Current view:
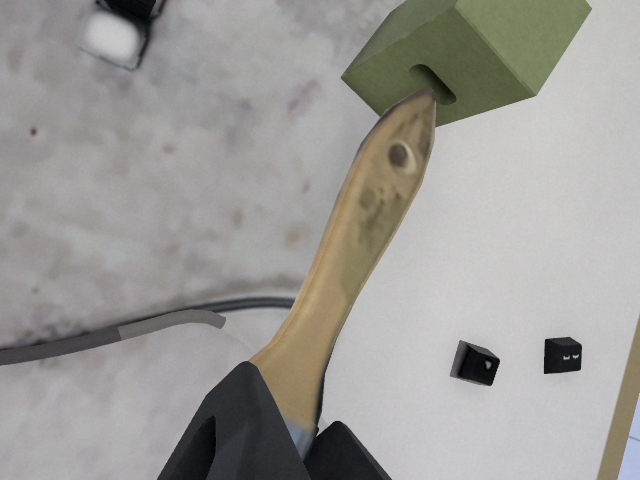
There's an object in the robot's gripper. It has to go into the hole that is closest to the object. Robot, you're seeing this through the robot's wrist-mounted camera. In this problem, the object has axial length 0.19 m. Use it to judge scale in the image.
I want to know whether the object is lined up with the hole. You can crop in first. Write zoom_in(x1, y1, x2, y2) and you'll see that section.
zoom_in(300, 0, 510, 210)
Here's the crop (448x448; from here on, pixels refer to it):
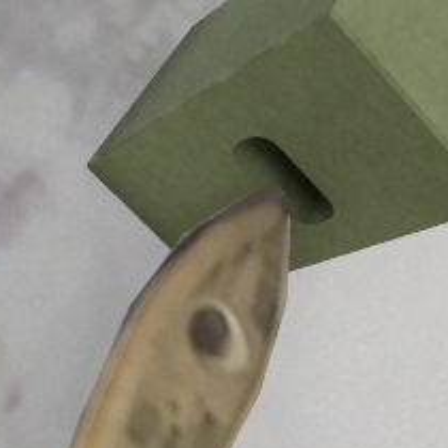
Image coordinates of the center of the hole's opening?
(282, 181)
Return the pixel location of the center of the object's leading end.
(272, 194)
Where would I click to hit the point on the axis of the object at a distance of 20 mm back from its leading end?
(230, 282)
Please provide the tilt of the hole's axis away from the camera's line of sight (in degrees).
57
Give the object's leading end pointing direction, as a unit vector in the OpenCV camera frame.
[0.40, -0.78, 0.47]
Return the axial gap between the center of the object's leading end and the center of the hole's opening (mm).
3.1
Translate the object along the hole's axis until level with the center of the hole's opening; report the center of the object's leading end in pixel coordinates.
(282, 179)
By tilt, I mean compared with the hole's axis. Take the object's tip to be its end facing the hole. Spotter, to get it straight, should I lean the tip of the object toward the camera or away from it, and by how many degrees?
Toward the camera, 15°
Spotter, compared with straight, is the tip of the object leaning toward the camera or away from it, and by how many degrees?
Away from the camera, 15°
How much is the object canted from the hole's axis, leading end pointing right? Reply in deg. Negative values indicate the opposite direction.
-7
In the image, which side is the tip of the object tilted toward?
Left
